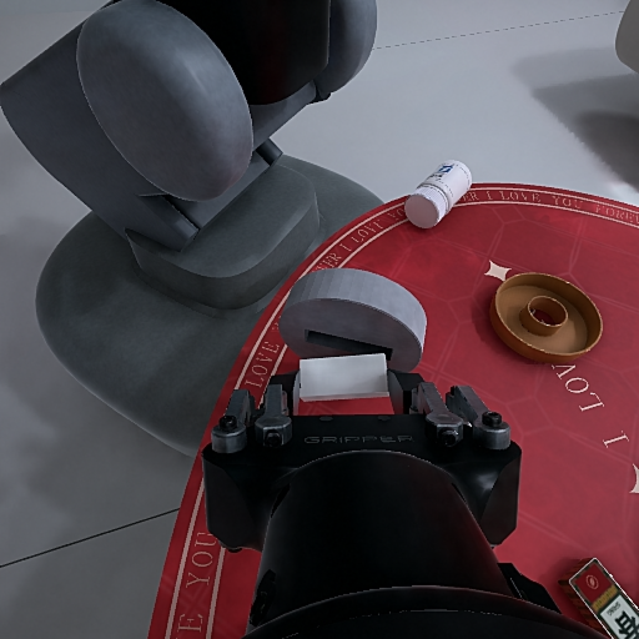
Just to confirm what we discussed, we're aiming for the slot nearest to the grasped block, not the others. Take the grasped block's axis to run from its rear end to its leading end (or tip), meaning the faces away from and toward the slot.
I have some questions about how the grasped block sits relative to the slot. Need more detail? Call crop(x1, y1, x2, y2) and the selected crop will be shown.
crop(290, 250, 460, 420)
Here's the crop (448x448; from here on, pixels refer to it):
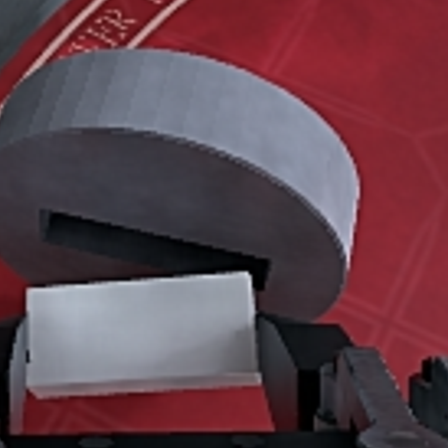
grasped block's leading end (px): (139, 287)
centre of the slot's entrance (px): (152, 250)
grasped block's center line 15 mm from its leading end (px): (141, 352)
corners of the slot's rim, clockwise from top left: (38, 207), (273, 260), (263, 292), (40, 241)
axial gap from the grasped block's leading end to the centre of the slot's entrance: 10.2 mm
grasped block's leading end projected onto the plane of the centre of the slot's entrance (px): (149, 249)
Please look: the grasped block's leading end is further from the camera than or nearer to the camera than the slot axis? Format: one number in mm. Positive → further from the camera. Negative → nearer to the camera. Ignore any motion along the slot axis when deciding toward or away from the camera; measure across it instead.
-0.1
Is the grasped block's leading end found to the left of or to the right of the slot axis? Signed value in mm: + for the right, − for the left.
-0.7
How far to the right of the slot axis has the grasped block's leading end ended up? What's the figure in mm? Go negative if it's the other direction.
-0.7
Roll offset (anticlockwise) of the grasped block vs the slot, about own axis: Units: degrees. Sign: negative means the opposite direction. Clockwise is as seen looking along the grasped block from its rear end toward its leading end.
10
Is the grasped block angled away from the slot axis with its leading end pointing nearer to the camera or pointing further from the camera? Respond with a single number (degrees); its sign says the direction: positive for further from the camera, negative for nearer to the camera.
-8
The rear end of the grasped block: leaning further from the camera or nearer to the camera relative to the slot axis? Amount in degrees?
8 deg further
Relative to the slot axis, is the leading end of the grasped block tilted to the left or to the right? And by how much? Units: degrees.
16 deg left
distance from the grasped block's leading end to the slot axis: 0.7 mm
